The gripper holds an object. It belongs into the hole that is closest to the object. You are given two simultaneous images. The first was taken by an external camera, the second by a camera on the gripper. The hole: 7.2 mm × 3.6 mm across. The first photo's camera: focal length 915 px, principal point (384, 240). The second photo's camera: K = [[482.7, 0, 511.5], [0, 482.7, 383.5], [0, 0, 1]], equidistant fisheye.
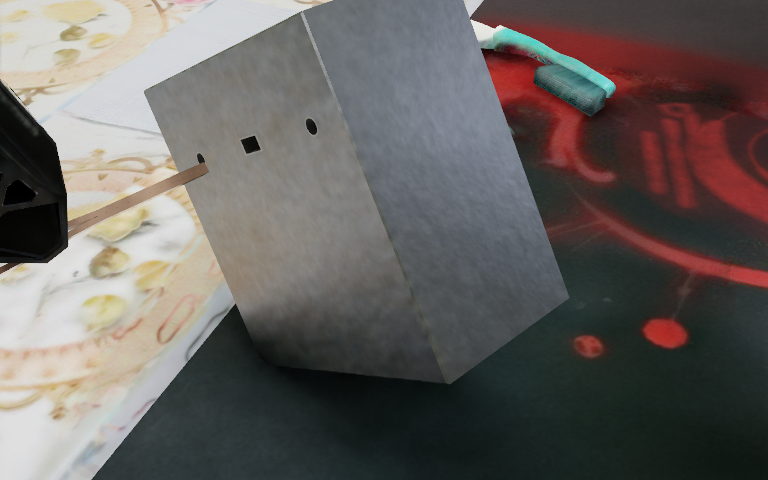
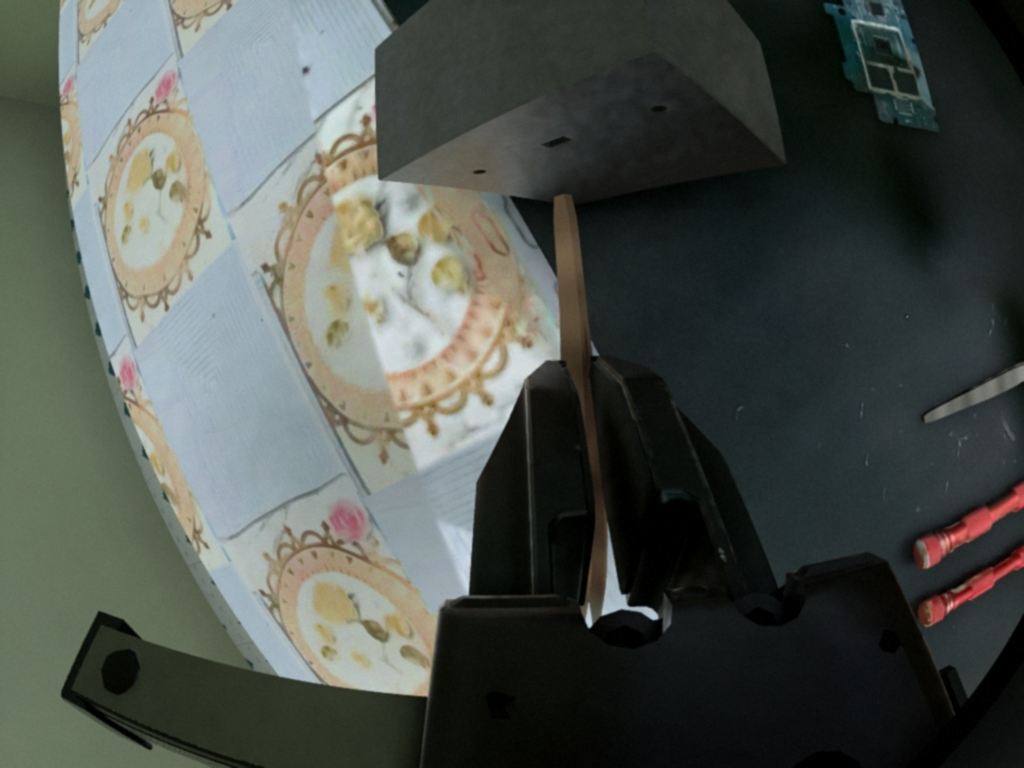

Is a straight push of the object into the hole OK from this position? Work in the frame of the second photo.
Not yet. Roll the object 8° clockwise, as seen from its tail end. Move the object 0.9 mm closer to the camera. Then guide it straight in.
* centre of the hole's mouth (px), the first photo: (250, 144)
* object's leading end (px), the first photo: (204, 168)
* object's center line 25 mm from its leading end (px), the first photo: (105, 213)
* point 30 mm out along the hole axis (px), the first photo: (138, 193)
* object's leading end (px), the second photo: (562, 195)
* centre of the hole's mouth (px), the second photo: (556, 142)
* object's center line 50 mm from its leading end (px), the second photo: (580, 410)
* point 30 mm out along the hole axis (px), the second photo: (569, 267)
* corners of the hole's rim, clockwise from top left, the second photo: (539, 144), (563, 136), (573, 139), (549, 147)
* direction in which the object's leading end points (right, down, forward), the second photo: [-0.09, -0.98, -0.17]
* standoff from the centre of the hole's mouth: 13.1 mm
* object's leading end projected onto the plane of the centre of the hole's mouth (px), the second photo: (556, 143)
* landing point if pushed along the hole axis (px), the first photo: (250, 148)
